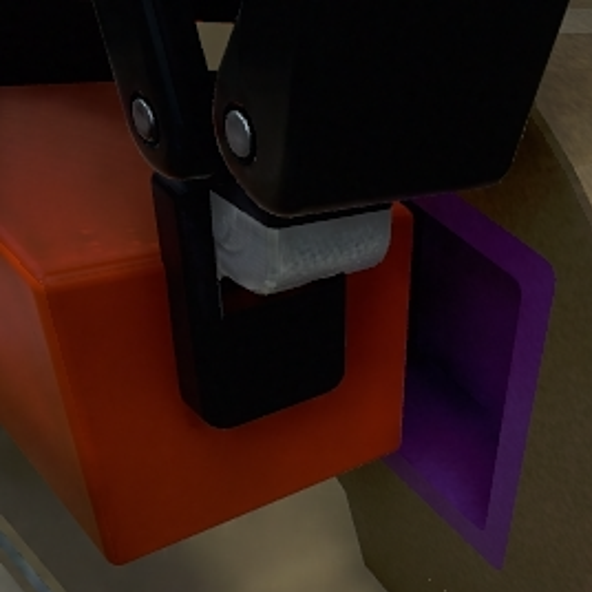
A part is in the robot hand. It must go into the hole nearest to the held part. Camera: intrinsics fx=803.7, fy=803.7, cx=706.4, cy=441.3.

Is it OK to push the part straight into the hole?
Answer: No. Shift the part 15.7 mm toward the bottom of the picture and 15.4 mm nearer to the camera. Then push it straight in.

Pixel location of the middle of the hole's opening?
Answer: (402, 341)

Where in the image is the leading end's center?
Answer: (326, 271)

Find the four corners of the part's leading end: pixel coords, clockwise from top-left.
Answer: (239, 72), (418, 211), (405, 452), (260, 315)

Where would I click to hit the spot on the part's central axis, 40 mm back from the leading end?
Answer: (80, 330)

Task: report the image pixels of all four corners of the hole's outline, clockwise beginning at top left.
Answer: (311, 126), (523, 284), (485, 535), (319, 380)

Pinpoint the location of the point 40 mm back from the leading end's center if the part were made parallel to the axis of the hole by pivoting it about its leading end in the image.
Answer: (80, 328)

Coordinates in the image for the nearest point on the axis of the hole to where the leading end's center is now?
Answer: (396, 343)

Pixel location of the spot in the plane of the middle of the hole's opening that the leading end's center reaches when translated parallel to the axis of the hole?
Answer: (332, 269)
